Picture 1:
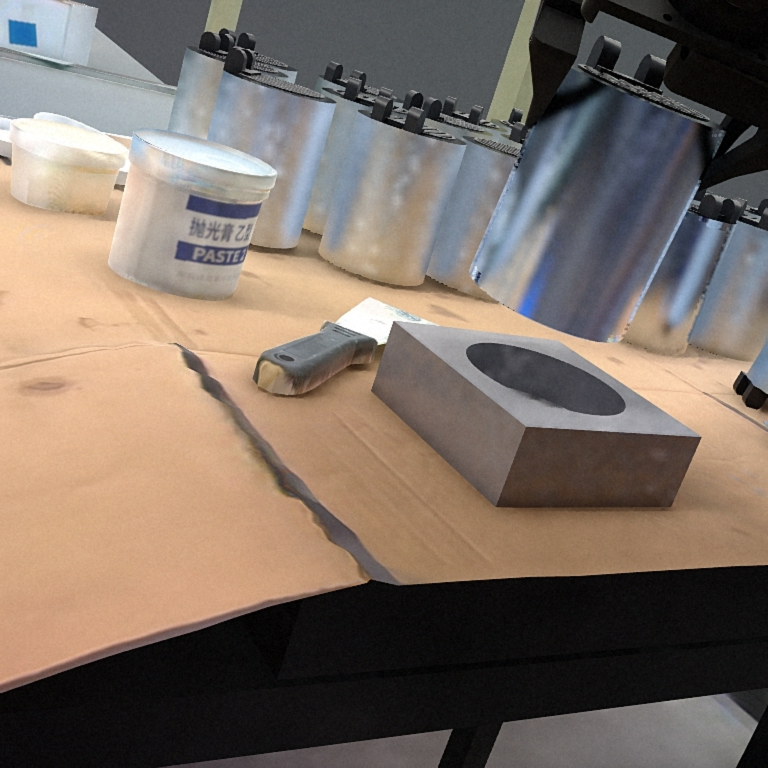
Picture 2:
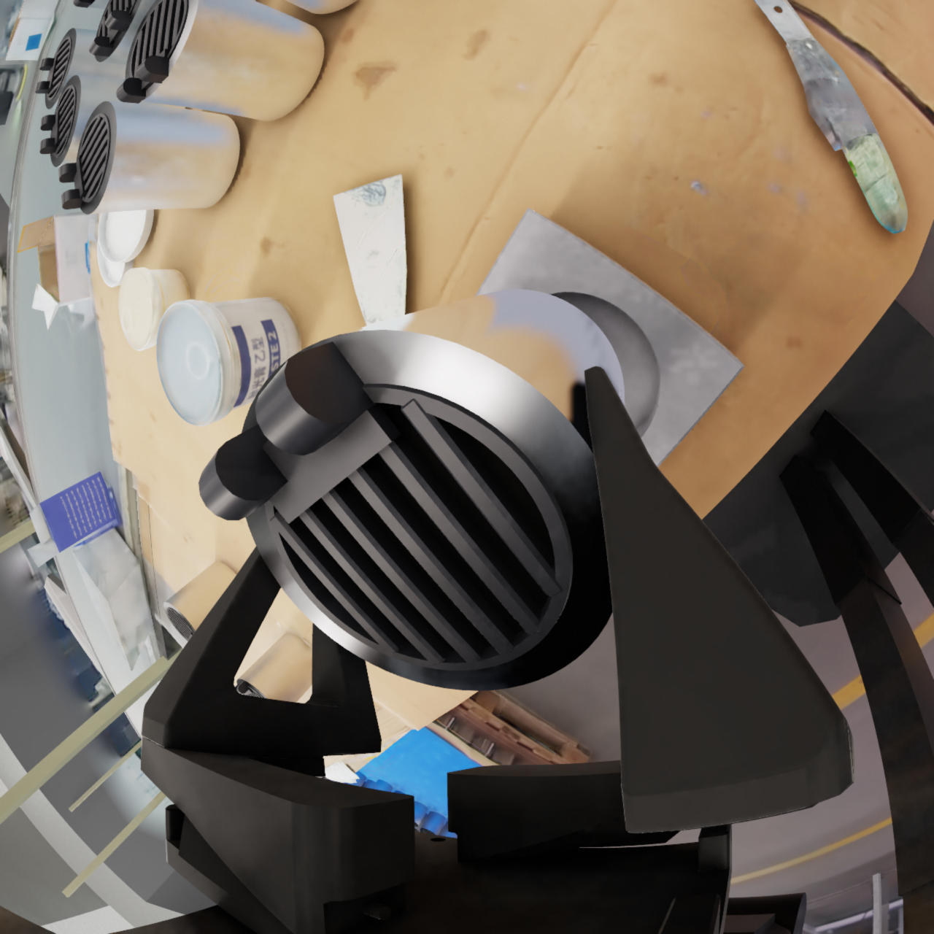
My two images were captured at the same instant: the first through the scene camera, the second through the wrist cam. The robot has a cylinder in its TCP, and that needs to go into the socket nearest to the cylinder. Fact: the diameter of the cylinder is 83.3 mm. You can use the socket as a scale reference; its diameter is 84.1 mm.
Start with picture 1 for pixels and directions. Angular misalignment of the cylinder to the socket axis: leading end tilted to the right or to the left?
Left
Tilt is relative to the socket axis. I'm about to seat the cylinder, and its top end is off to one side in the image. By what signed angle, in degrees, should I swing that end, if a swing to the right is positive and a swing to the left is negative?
-4.5°
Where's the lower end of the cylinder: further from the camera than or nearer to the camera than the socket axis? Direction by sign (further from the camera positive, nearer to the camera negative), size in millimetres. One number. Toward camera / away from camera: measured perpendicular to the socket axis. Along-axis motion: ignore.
5
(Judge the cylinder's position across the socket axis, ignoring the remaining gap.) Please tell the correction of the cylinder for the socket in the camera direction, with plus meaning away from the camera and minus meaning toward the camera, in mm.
-5 mm
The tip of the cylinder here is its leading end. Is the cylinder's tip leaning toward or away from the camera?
It's leaning away from the camera.
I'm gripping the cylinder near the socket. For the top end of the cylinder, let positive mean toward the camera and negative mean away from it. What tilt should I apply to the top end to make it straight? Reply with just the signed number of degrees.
-2.3
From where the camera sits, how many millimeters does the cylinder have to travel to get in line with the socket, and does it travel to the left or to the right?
13 mm, to the right
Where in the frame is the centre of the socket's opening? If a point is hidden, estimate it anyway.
(545, 377)
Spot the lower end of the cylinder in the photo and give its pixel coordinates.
(546, 302)
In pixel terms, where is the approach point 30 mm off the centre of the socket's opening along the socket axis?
(566, 322)
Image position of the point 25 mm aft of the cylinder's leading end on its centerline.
(567, 256)
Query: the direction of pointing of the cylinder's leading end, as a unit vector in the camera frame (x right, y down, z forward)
[-0.35, 0.86, 0.37]
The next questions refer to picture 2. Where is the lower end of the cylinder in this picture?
(518, 394)
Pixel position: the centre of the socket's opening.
(569, 383)
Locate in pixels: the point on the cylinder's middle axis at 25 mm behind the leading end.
(504, 413)
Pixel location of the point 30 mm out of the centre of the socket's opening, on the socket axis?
(555, 399)
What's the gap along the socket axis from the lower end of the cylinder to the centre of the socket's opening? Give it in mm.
35 mm
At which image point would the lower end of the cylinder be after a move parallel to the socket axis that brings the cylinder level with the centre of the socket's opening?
(540, 376)
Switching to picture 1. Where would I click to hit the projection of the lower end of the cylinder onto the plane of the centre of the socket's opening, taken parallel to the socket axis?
(522, 365)
